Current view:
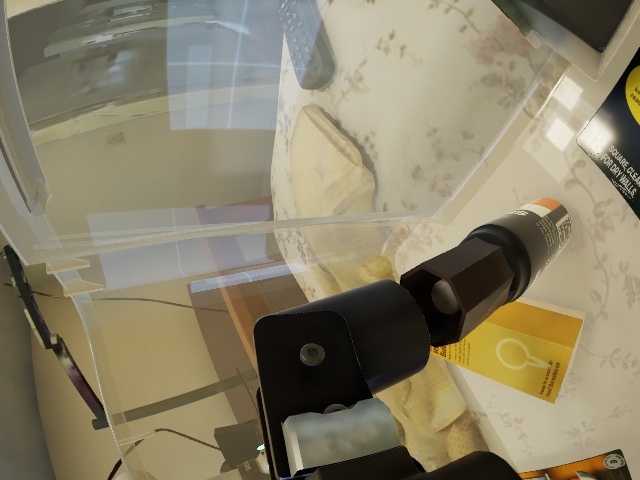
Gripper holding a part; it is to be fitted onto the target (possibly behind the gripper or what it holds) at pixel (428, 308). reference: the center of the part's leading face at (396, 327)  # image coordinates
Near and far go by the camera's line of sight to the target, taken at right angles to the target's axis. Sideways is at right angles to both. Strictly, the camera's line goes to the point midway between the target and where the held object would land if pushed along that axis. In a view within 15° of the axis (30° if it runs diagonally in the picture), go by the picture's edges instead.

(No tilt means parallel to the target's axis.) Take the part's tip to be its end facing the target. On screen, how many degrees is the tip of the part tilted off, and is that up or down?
5°, down

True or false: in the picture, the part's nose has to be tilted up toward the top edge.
True

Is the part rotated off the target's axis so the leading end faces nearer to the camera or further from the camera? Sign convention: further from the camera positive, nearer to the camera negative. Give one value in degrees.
-4

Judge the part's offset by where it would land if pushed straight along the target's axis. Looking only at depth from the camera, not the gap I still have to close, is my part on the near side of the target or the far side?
It's on the far side.

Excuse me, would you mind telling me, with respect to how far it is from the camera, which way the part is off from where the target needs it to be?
Too far from the camera
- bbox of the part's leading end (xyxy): [368, 278, 430, 373]
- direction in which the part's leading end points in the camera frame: [0.91, -0.21, 0.37]
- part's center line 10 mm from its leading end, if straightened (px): (373, 340)
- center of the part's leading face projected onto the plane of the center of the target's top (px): (406, 321)
